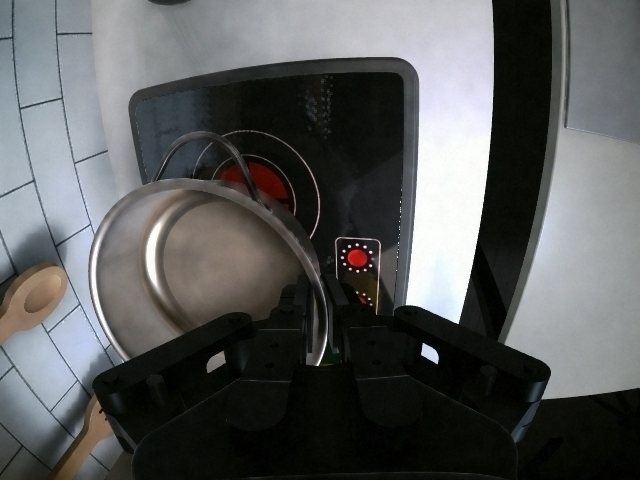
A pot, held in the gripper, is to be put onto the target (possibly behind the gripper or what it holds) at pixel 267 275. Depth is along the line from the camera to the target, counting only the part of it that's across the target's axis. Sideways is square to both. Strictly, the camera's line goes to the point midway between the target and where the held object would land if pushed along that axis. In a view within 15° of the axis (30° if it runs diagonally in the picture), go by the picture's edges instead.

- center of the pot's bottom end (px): (226, 273)
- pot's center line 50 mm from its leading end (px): (193, 314)
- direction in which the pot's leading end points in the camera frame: [0.05, -0.28, 0.96]
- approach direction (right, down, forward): [0.23, -0.46, 0.86]
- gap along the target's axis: 40 mm
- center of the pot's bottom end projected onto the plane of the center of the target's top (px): (253, 241)
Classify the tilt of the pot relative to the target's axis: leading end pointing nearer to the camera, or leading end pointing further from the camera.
further
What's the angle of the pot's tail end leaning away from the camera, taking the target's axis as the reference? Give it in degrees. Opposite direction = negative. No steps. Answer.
-15
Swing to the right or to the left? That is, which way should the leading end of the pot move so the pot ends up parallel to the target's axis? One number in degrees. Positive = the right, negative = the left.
1
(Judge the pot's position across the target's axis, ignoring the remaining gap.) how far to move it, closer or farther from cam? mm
farther, 16 mm
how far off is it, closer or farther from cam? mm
closer, 16 mm
